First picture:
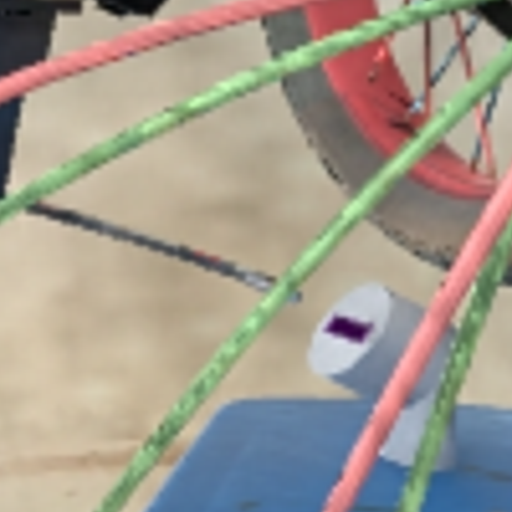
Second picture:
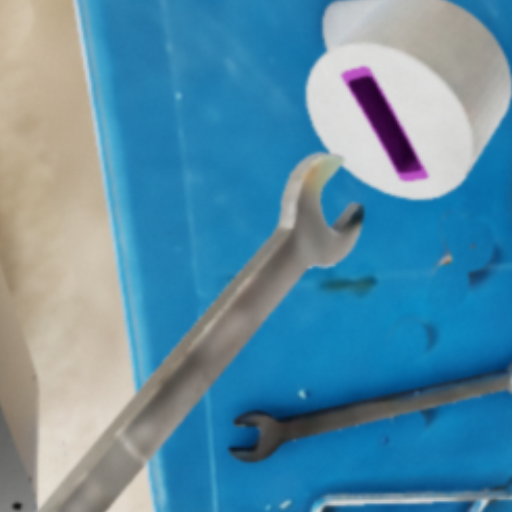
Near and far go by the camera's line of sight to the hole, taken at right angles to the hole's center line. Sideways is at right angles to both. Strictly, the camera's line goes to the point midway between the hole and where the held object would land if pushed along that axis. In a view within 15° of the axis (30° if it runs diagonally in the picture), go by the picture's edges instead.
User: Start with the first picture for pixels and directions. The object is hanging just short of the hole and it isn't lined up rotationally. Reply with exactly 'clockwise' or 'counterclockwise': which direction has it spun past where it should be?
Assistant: clockwise
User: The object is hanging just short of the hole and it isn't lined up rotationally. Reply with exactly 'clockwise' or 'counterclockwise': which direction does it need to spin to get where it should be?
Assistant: counterclockwise
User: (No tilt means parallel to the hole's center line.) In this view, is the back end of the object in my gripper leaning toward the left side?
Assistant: Yes
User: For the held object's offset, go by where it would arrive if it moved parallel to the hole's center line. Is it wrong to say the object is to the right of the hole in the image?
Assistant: No
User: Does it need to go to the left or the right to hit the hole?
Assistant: left
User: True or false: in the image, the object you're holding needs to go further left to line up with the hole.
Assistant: True
